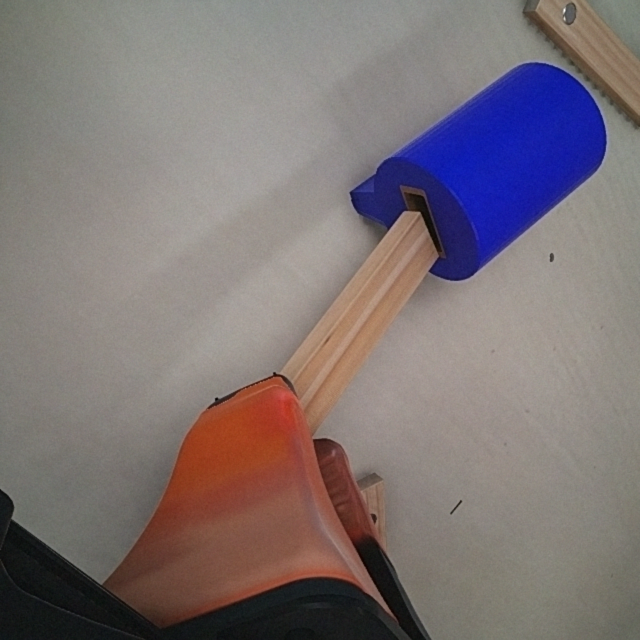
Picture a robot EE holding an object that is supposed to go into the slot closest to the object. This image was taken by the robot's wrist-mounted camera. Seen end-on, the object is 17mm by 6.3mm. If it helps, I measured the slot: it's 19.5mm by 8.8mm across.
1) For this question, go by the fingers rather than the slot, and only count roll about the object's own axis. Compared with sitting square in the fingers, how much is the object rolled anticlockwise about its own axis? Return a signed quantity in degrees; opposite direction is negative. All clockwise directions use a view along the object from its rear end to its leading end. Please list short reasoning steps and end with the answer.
Across its leading end, its midline runs from (412, 211) to (431, 254)
Square in the fingers, that would run from (411, 210) to (431, 255)
So it's rolled about 1° clockwise
Answer: -1
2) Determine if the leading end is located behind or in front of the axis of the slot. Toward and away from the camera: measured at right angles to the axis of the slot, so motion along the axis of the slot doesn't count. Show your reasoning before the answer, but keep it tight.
Leading end at (422, 233), slot at (423, 222)
Gap along the axis ≈ 1.6 mm
Pushed straight in, it lands at (425, 230)
Its miss has a component of 2.8 px away from the viewer
Scale that way ≈ 1.73 px/mm
Offset = 2.8 / 1.73 = 1.6 mm
Answer: Behind
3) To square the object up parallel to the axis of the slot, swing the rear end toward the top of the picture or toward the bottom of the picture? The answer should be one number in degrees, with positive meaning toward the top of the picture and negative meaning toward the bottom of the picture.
13
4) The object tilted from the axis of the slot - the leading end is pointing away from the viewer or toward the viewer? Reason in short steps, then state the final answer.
If it were straight, the object would be seen about 61° from end-on
It's seen about 53° from end-on
Its rear end leans 61 - 53 = 8° toward the viewer, so its leading end points away from the viewer
Answer: Away
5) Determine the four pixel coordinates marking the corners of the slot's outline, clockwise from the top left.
(403, 191), (423, 196), (442, 252), (422, 246)
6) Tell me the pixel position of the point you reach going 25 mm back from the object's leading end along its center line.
(378, 292)
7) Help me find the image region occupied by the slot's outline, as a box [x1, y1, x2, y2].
[403, 191, 442, 252]
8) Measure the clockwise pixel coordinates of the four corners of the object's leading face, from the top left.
(403, 210), (421, 211), (440, 255), (422, 254)
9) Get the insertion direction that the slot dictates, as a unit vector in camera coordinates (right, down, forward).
[0.75, -0.59, 0.31]
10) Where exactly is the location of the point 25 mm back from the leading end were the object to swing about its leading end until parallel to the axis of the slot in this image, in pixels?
(360, 281)
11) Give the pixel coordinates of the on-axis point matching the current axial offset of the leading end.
(419, 225)
